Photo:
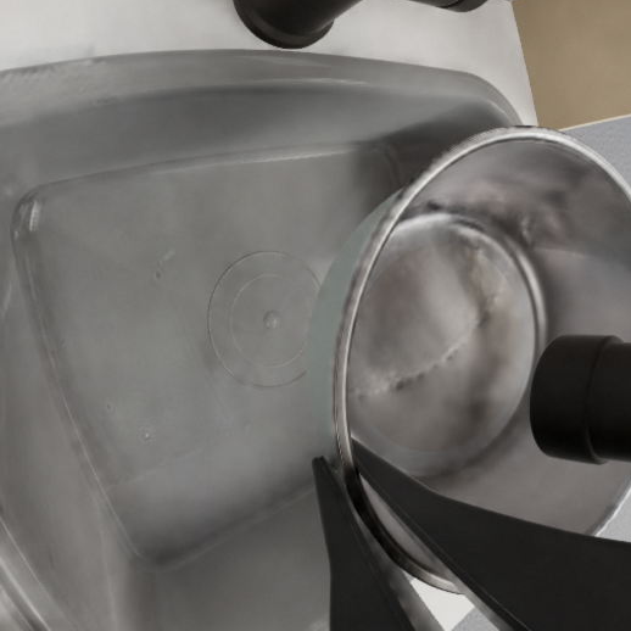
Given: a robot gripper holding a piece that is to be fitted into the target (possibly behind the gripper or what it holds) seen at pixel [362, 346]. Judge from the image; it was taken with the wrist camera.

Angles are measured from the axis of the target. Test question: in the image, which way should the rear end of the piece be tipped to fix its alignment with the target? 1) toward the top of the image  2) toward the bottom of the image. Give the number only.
1
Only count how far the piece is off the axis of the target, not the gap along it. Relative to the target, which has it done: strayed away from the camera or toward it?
away
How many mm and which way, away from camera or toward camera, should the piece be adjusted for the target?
24.2 mm toward the camera.
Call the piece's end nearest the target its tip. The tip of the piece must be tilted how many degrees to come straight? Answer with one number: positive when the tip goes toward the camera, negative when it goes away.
+10°
